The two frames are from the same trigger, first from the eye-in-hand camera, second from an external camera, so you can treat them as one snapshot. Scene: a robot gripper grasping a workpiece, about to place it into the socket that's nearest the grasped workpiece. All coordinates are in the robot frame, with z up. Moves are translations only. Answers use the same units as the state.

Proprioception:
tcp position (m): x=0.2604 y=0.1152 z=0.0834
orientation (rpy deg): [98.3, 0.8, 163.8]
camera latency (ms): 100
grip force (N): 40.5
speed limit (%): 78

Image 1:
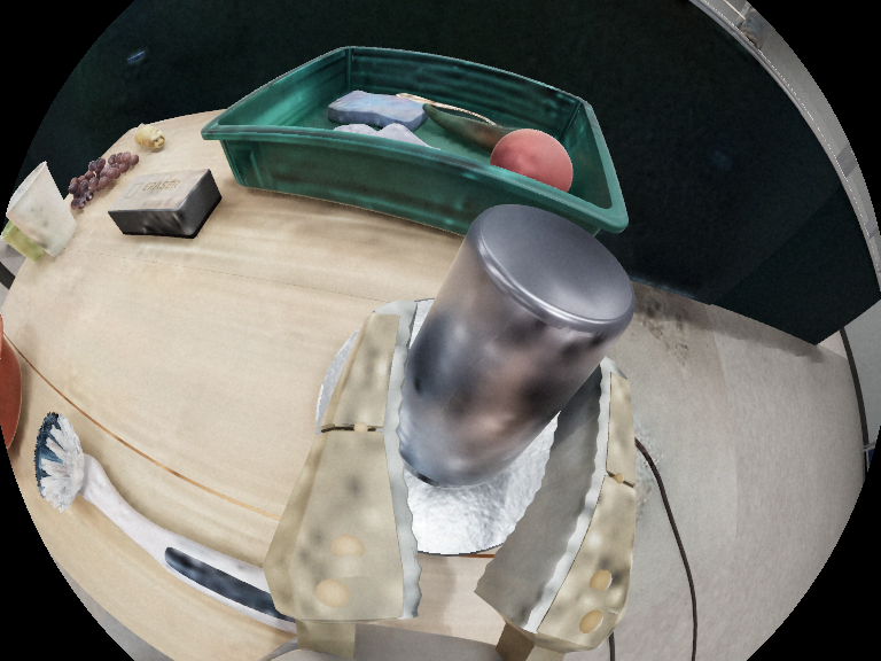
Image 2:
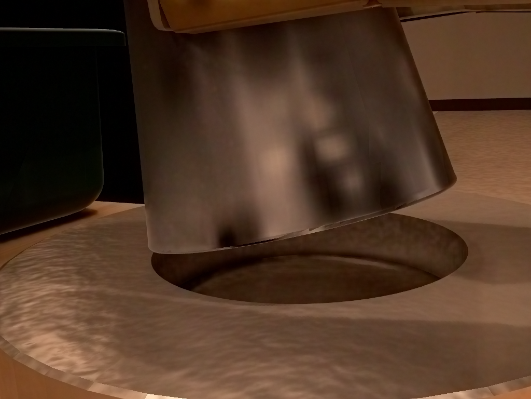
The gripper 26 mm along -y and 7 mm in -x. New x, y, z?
x=0.2534 y=0.0892 z=0.0834
